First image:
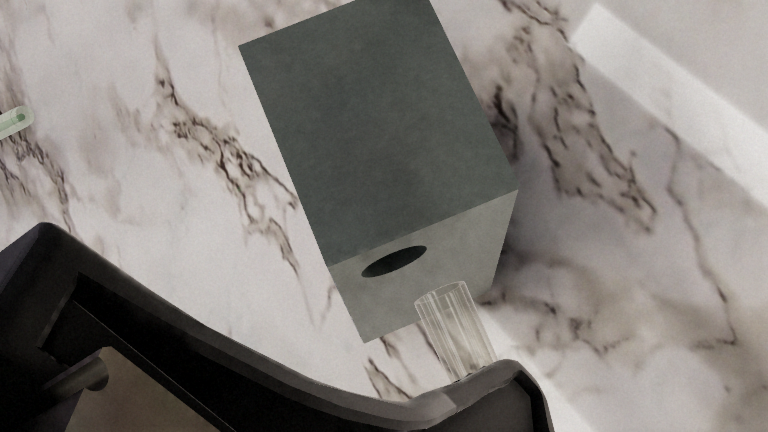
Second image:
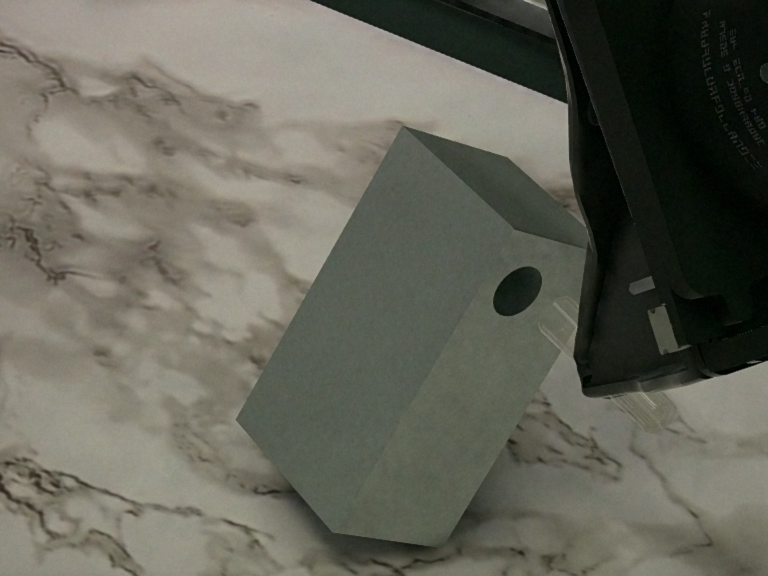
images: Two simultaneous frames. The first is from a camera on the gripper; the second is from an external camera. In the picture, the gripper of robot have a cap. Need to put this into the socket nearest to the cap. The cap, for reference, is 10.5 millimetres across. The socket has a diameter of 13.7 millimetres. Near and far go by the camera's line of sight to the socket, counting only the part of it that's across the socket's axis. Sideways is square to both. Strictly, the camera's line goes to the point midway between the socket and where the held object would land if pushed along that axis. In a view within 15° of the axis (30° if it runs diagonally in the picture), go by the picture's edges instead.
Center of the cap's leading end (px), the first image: (439,292)
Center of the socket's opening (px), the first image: (394,261)
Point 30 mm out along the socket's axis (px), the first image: (456,407)
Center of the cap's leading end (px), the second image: (556,314)
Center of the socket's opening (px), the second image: (517,291)
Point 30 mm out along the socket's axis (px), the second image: (592,362)
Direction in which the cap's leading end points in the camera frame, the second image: [-0.52, -0.55, 0.65]
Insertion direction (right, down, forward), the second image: [-0.53, -0.53, 0.66]
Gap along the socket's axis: 9.1 mm
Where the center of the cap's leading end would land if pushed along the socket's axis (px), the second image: (534,293)
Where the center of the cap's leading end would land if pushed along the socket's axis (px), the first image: (420,250)
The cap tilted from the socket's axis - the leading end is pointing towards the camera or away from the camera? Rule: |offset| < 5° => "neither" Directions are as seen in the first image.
neither
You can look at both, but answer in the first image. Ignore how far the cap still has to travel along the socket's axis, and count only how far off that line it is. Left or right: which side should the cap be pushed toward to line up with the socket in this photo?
left
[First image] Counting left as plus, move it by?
5.6 mm
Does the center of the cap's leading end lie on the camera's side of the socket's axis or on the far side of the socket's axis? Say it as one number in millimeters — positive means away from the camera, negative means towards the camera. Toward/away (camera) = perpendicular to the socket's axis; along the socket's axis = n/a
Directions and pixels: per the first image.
-0.1
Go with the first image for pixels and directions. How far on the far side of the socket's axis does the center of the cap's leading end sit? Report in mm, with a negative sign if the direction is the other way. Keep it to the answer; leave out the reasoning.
-0.1
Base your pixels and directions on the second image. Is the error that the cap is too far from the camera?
Yes
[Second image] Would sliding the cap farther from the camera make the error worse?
Yes
